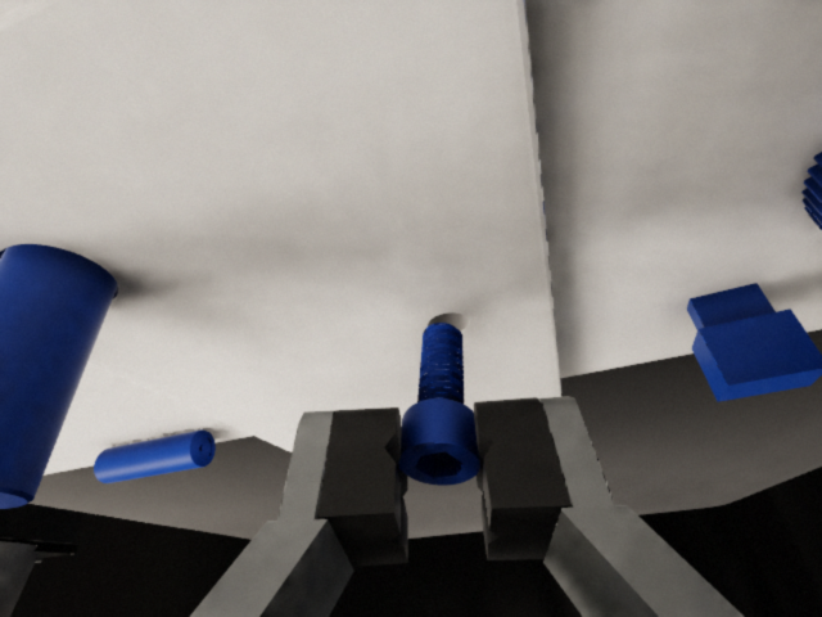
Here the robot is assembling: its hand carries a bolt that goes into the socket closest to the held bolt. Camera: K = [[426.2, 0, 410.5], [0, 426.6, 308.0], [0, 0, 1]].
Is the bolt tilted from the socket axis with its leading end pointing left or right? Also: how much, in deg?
right, 6 degrees
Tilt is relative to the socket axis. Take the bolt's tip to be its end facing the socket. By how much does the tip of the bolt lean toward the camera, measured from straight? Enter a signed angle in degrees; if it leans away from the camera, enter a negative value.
-17°
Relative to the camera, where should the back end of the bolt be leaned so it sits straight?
Away from the camera
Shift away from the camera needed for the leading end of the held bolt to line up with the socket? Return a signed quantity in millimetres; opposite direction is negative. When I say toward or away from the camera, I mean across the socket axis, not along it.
7.0
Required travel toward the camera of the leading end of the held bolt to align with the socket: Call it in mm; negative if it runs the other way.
-7.0
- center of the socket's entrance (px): (448,324)
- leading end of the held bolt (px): (442,336)
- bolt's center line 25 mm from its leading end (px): (439,446)
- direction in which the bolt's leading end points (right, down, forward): [0.07, -0.65, 0.76]
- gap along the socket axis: 6.8 mm
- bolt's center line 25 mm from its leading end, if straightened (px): (458,463)
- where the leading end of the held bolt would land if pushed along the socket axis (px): (439,308)
